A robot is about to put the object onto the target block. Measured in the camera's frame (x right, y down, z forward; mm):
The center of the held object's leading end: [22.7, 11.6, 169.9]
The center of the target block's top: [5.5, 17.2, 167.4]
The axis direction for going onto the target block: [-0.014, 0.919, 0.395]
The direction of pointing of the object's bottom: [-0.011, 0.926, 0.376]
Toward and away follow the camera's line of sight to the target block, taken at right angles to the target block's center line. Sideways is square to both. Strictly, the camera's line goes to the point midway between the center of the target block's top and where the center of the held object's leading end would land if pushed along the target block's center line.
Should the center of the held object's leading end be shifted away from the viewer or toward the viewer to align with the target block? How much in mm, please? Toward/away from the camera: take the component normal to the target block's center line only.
6.2 mm toward
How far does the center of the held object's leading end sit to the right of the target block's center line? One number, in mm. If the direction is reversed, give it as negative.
+16.6
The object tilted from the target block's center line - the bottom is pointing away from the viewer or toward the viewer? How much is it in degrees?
1° toward
